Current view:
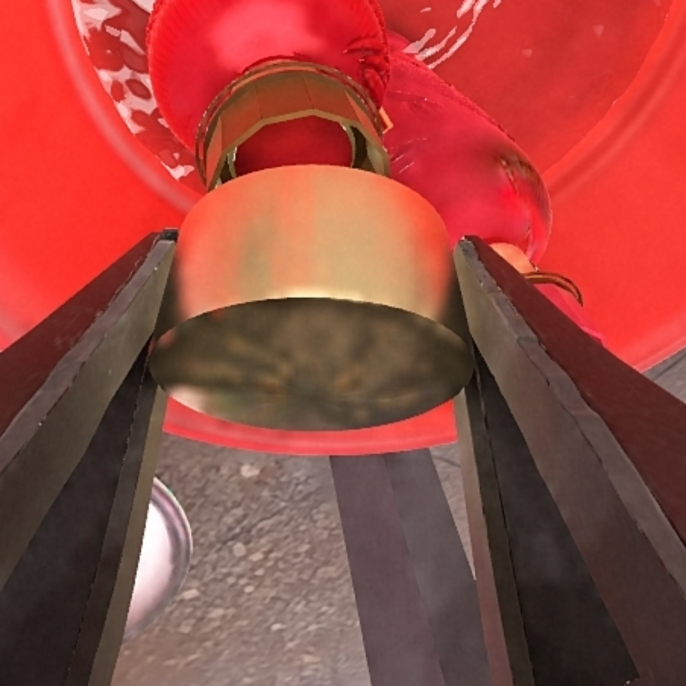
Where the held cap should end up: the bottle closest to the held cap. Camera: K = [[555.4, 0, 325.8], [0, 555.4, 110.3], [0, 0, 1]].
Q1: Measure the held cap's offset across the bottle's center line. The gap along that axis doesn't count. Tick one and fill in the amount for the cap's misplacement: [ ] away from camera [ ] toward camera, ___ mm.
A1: Toward camera, 6 mm
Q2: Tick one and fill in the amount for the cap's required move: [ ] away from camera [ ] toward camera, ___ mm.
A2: Away from camera, 6 mm
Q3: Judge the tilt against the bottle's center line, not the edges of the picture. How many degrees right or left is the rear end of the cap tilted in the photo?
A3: 13° left.
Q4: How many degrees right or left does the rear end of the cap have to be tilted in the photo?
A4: 13° right.
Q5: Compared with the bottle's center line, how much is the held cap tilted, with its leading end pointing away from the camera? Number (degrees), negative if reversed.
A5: -15
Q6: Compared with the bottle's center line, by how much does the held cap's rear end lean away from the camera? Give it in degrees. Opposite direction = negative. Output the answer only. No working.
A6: 15
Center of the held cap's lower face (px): (314,250)
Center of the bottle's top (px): (303,193)
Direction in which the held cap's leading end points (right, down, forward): [0.00, -0.68, 0.73]
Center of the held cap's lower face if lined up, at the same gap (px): (323,272)
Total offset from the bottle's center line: 6 mm
